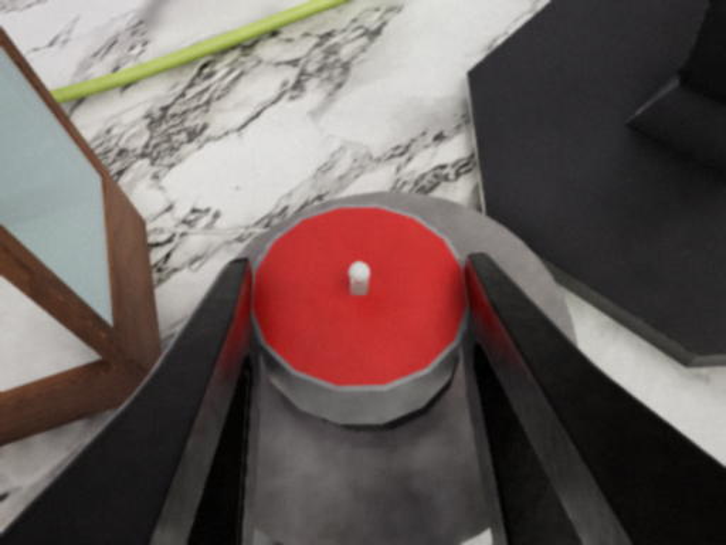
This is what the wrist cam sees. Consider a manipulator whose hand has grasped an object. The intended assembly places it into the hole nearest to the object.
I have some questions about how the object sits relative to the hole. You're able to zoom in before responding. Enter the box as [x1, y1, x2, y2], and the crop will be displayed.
[150, 135, 560, 545]
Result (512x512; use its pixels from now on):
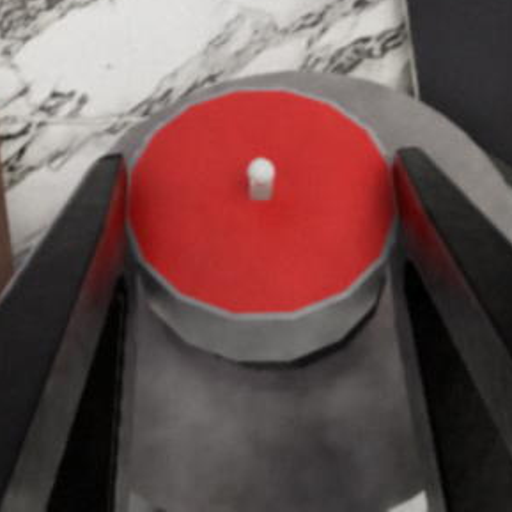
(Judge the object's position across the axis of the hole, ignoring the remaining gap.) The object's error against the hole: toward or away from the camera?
Toward
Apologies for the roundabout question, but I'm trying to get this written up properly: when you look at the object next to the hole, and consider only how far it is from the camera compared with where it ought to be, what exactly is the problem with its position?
It's too close to the camera
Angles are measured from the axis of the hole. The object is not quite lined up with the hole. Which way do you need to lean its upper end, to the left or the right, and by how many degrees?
To the left, 8°
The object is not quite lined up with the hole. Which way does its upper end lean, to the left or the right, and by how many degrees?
To the right, 8°
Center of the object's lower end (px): [261, 241]
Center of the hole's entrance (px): [277, 262]
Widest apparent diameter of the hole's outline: 221 px
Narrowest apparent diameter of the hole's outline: 198 px
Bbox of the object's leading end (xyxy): [136, 141, 389, 362]
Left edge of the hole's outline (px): [171, 295]
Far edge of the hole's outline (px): [249, 174]
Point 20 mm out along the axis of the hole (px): [261, 209]
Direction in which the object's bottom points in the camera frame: [0.00, 0.57, 0.82]
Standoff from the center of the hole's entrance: 22.0 mm
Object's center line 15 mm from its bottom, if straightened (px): [246, 192]
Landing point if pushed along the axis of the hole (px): [279, 296]
